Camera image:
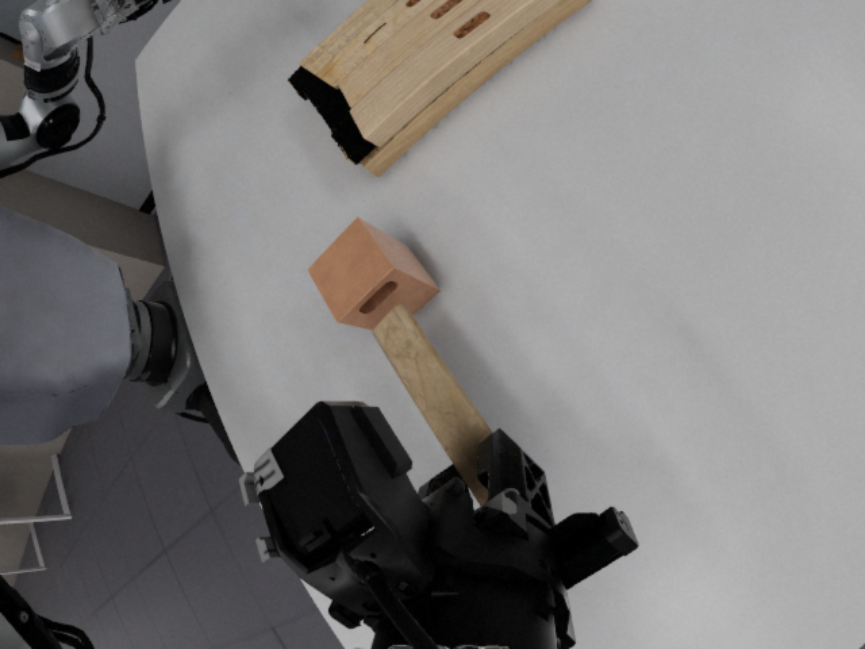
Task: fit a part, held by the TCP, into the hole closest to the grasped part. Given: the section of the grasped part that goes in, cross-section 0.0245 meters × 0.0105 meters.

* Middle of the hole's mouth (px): (378,297)
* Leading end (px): (388,319)
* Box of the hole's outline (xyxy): [359, 281, 397, 313]
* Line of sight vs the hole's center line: 61°
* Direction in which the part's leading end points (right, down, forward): [-0.51, -0.73, 0.45]
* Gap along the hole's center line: 11.6 mm
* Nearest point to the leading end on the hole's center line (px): (389,313)
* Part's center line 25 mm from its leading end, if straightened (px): (412,355)
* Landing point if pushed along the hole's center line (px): (378,303)
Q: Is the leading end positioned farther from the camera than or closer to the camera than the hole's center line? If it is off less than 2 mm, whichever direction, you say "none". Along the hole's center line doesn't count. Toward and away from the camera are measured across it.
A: Farther
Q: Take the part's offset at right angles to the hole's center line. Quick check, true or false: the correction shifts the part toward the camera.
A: True
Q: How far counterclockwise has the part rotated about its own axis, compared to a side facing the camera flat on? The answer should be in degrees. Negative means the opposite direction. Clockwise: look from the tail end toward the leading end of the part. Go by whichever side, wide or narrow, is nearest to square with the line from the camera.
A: 27
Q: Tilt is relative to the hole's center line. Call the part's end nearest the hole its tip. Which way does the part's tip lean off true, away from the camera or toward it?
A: Away
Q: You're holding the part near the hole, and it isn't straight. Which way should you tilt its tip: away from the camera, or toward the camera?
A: toward
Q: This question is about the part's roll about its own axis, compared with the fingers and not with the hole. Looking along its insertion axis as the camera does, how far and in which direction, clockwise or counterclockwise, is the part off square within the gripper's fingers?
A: It's 6° counterclockwise off square in the fingers.
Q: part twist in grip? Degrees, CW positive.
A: -6°
